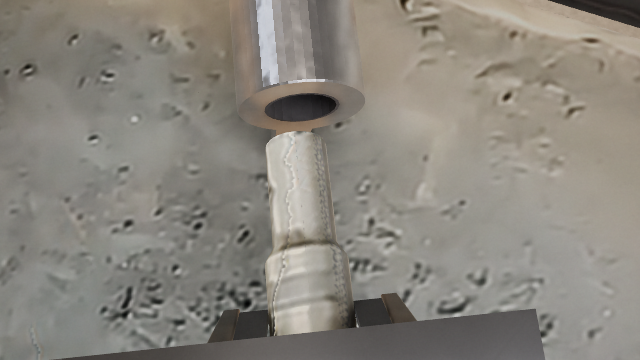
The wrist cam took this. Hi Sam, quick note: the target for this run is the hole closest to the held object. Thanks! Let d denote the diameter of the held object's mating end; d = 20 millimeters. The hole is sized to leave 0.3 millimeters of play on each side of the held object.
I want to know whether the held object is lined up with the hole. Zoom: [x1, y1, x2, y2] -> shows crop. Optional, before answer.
[180, 40, 500, 360]
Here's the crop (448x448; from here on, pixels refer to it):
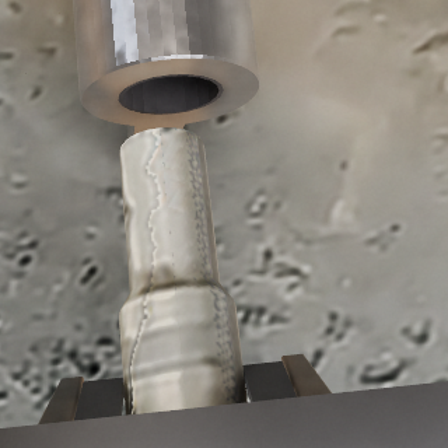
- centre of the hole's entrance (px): [170, 95]
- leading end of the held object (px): [161, 146]
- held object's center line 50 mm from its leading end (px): [184, 380]
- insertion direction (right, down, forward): [-0.10, -0.96, 0.26]
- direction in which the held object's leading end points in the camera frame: [-0.10, -0.91, 0.39]
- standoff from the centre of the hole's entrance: 11.3 mm
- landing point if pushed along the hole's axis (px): [156, 96]
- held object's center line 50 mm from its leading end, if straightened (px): [184, 385]
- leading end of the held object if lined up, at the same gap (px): [175, 145]

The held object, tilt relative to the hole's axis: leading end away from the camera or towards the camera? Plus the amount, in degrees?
away, 8°

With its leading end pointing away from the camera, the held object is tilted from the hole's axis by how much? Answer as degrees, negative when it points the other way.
8
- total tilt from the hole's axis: 8°
